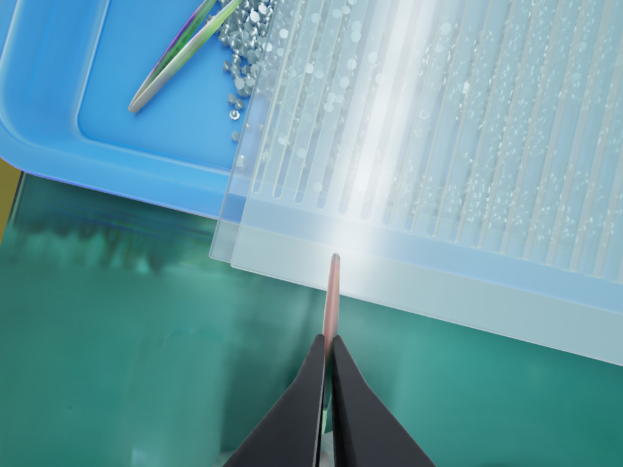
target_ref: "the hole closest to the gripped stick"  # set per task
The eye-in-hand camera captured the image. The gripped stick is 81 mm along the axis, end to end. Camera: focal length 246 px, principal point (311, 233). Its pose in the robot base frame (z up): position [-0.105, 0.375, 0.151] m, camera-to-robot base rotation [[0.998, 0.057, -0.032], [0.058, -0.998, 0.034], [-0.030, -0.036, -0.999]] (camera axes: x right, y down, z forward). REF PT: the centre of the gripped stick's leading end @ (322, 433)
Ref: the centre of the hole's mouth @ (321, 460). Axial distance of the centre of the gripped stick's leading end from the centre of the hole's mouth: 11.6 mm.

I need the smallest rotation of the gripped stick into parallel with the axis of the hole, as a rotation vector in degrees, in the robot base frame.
[8, 0, 0]
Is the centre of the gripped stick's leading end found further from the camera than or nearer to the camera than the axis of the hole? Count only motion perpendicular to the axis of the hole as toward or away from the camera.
further
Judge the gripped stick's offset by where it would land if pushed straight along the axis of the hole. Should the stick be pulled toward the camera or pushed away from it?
pulled
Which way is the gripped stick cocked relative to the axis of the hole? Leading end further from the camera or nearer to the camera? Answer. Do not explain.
nearer
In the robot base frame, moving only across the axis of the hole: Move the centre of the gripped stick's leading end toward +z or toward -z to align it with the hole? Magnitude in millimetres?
3.0 mm +z
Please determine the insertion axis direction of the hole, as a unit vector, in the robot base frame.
[0.00, -0.95, -0.32]
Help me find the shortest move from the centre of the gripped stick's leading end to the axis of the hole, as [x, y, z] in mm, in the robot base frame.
[0.0, -1.0, 3.0]
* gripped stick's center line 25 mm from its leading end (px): (326, 382)
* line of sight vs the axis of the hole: 31 degrees
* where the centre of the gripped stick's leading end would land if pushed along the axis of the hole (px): (321, 452)
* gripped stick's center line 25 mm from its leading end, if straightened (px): (326, 389)
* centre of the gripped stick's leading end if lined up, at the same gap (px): (322, 441)
